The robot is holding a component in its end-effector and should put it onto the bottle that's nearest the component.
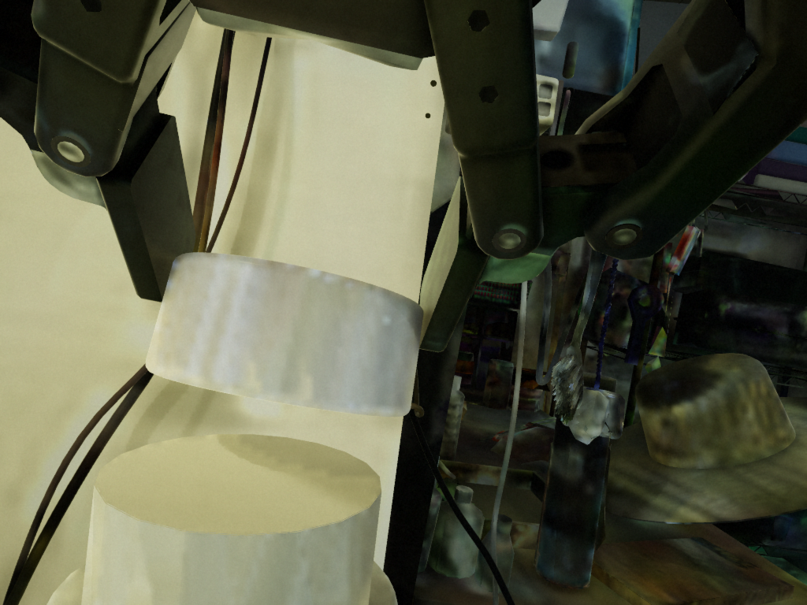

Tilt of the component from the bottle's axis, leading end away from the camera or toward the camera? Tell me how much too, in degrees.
toward, 8°
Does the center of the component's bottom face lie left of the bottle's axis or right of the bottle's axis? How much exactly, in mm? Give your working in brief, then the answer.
Leading end at [282, 393], bottle at [248, 472]
Gap along the axis ≈ 13.2 mm
Pushed straight on, it lands at [276, 447]
Its miss has a component of 25.3 px right
Scale that way ≈ 4.6 px/mm
Offset = 25.3 / 4.6 = 5.5 mm
Answer: right, 5.5 mm
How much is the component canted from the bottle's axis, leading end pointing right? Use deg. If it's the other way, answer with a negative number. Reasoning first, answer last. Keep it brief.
Leading end at [282, 393]
20 mm back along its center line: [299, 311]
If it were straight, that would be at [291, 310]
The difference has a component of 8.2 px right
At about 4.21 px/mm, that's 8.2 / 4.21 = 1.9 mm
Its tail end leans asin(1.9 / 20) = 5° that way, so its leading end points left
Answer: -5
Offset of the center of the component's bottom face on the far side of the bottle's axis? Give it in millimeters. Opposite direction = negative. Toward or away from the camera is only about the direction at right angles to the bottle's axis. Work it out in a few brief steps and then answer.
Leading end at [282, 393], bottle at [248, 472]
Gap along the axis ≈ 13.2 mm
Pushed straight on, it lands at [276, 447]
Its miss has a component of 25.7 px away from the camera
Scale that way ≈ 1.48 px/mm
Offset = 25.7 / 1.48 = 17.4 mm
Answer: 17.4
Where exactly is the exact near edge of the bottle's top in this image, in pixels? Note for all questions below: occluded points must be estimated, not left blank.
[236, 535]
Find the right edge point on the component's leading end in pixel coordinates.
[405, 413]
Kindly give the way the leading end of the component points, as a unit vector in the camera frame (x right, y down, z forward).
[-0.18, 0.97, -0.14]
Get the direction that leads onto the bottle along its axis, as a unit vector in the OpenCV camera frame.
[-0.12, 0.99, 0.02]
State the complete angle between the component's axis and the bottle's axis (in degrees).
10°
